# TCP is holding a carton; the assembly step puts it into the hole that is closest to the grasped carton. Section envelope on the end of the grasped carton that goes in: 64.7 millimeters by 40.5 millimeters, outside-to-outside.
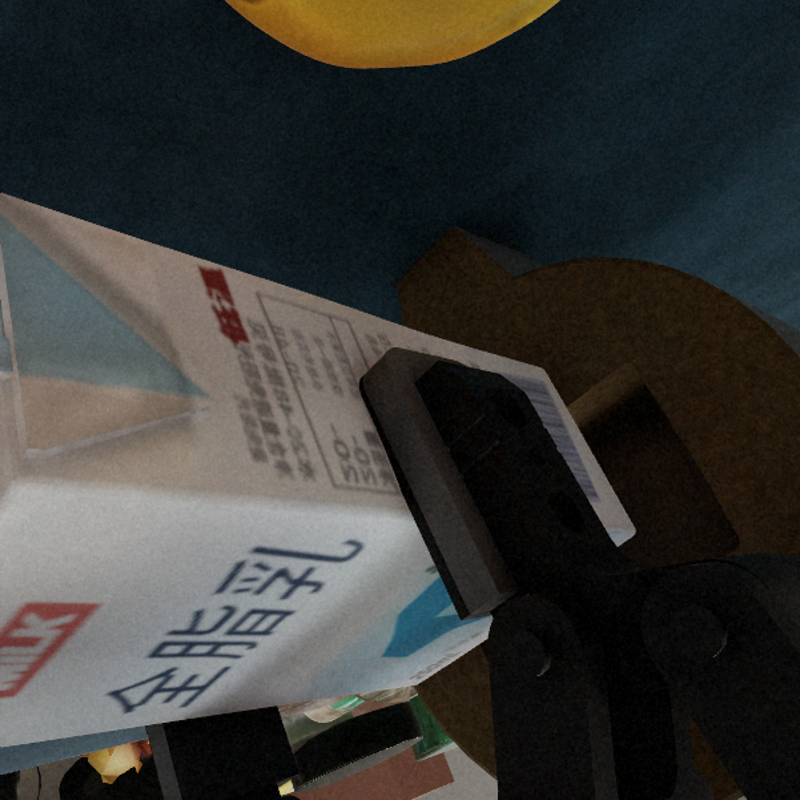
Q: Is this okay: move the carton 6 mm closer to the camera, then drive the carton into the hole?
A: Not yet. Swing the carton's rear end 4 degrees down in the image, pivoting on its leading end. Roll it 3 degrees clockwise, as seen from its rear end. Then make that move, and guide it straight in.

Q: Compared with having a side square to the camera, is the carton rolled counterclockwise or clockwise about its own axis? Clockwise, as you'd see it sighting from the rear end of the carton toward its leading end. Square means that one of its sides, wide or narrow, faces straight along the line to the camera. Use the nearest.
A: Counterclockwise

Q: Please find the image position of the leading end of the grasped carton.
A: (479, 531)

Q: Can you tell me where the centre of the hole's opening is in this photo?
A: (560, 529)

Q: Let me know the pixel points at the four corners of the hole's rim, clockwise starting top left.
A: (423, 515), (631, 357), (747, 547), (495, 684)

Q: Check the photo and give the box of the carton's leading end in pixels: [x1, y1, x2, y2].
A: [359, 366, 642, 687]

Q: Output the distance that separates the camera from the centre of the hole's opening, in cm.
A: 18.4 cm

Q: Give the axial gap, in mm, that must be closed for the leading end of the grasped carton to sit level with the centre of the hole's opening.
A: 22 mm

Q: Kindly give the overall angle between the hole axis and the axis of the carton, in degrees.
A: 5
